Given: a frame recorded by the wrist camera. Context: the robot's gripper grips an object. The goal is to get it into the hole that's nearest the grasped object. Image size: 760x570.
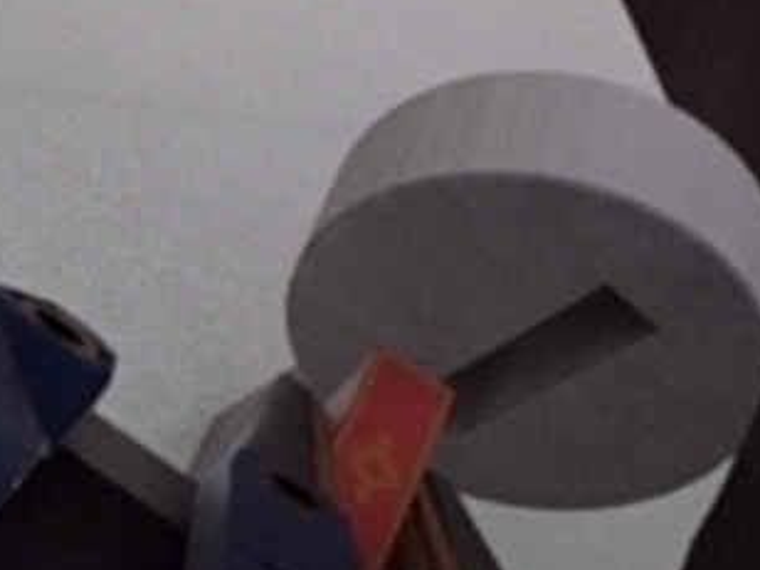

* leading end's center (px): (331, 456)
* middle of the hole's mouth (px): (523, 368)
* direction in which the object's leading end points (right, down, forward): [0.38, -0.43, 0.82]
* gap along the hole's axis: 0.034 m
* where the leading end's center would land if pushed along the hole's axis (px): (400, 272)
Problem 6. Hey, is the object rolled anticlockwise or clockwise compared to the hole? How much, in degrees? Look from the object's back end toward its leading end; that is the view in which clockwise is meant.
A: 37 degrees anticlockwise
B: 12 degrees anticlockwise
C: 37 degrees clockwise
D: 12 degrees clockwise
B
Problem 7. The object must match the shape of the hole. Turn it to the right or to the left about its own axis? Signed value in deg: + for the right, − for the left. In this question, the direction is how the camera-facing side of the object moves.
12
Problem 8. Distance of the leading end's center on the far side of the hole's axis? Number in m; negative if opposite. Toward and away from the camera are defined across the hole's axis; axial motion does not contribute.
-0.013
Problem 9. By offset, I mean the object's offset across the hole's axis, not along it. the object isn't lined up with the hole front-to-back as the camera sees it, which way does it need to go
back, away from the camera
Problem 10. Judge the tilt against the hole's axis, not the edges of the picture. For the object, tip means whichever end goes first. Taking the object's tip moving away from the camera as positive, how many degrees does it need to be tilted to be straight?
-5°
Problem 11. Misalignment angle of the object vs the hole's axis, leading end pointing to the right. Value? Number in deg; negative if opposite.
4
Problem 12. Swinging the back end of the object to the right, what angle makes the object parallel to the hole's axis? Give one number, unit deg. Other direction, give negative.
4
